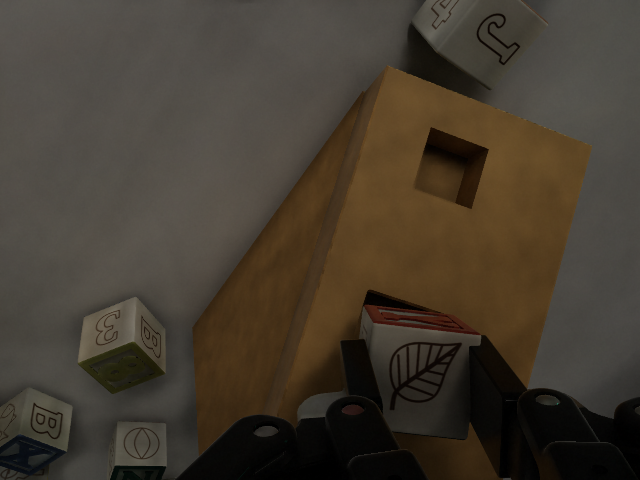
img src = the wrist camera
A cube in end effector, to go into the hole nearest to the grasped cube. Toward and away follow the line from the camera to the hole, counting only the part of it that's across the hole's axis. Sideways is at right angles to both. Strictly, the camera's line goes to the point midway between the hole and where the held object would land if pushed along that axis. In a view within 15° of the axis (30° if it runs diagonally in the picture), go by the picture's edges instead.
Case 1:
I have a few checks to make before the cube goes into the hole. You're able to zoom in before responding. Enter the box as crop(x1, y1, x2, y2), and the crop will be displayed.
crop(270, 220, 510, 460)
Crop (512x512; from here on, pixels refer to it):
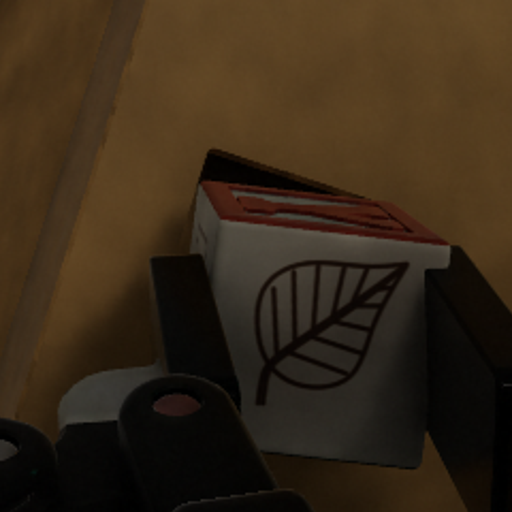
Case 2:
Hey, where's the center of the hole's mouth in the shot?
[272, 273]
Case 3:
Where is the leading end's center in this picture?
[284, 288]
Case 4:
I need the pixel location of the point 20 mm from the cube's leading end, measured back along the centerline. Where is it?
[307, 324]
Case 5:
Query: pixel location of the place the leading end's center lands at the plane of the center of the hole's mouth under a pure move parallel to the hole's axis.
[254, 275]
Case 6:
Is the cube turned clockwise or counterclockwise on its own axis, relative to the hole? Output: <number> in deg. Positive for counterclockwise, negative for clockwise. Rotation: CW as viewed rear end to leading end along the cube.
11.6
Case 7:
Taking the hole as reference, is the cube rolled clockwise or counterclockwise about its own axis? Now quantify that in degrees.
Counterclockwise, 11.6°
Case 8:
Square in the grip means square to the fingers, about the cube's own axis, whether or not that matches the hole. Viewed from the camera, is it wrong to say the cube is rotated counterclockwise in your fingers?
Yes
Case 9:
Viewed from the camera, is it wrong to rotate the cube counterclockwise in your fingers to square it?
No
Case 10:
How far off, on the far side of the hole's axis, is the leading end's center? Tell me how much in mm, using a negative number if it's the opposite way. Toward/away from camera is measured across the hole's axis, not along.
-3
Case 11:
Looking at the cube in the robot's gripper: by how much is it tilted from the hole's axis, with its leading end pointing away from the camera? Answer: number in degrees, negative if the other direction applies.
6.3
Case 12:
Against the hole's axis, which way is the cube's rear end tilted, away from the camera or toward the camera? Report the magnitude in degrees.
Toward, 6.3°
